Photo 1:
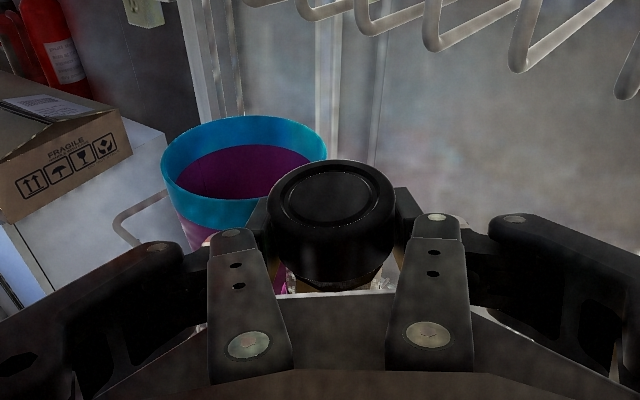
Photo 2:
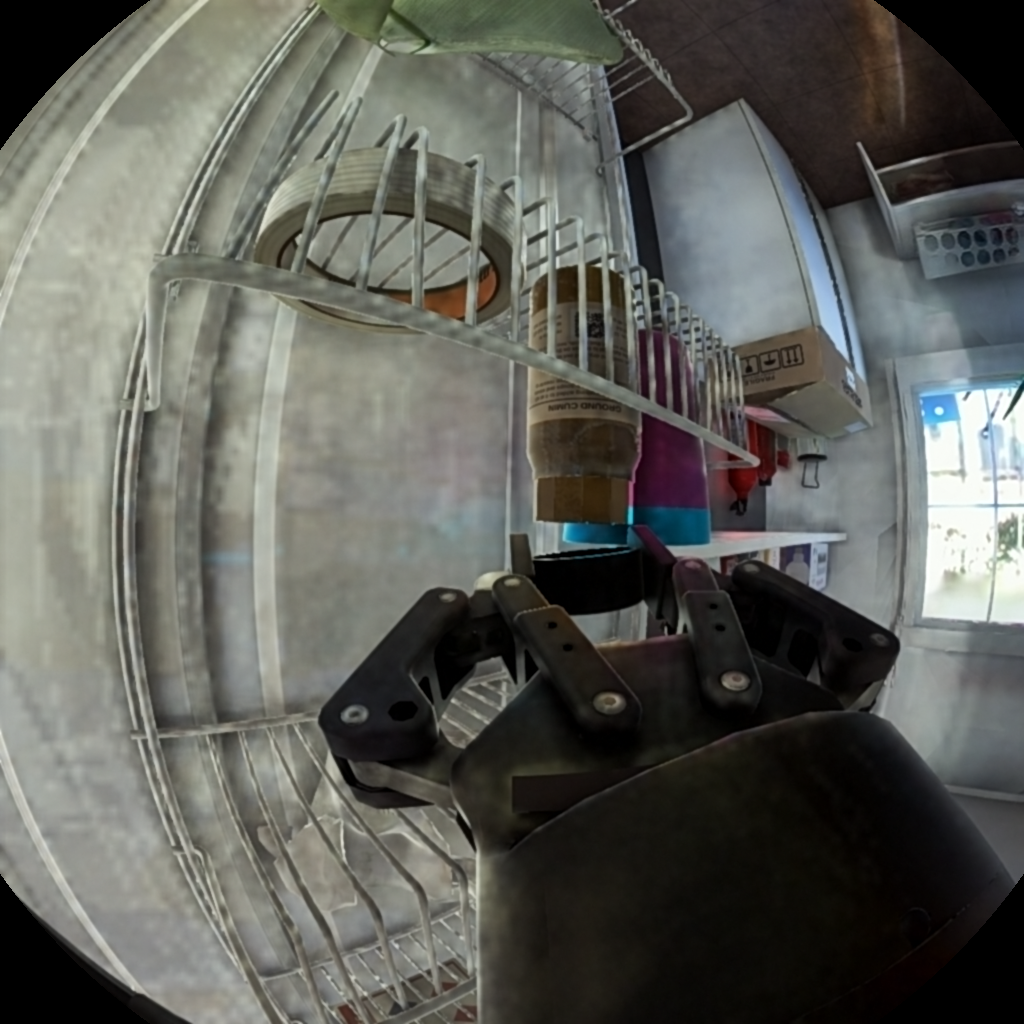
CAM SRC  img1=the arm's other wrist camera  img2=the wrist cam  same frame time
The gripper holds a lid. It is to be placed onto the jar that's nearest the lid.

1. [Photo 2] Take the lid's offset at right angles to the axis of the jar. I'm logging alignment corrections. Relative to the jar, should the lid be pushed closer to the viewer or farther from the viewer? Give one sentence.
It should be pushed farther from the viewer.
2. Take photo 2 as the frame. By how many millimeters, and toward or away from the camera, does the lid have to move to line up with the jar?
2.1 mm away from the camera.
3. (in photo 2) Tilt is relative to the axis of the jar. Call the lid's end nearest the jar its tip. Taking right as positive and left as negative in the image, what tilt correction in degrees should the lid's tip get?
7°
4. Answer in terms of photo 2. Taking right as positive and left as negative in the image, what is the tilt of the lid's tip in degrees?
-7°
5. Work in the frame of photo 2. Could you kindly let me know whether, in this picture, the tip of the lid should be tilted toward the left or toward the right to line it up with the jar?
The tip should be tilted toward the right.
